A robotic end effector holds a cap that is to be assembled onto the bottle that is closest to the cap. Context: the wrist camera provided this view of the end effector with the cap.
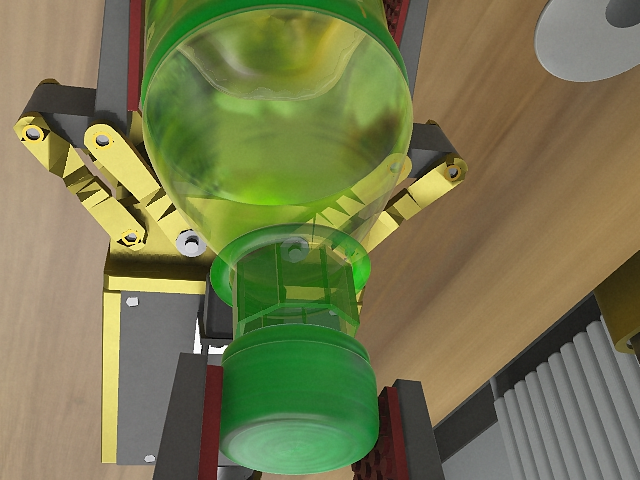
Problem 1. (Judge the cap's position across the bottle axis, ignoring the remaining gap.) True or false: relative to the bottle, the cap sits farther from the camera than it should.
True
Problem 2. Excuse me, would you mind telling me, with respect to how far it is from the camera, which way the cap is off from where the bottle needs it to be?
Too far from the camera
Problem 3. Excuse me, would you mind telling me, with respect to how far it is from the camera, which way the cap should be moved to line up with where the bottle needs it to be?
Nearer the camera
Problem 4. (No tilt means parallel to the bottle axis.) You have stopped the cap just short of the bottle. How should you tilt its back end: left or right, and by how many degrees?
Right, 4°
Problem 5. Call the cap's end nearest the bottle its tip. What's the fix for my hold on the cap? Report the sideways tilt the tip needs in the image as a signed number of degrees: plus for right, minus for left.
-4°
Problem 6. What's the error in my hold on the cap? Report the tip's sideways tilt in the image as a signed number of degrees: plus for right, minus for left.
4°
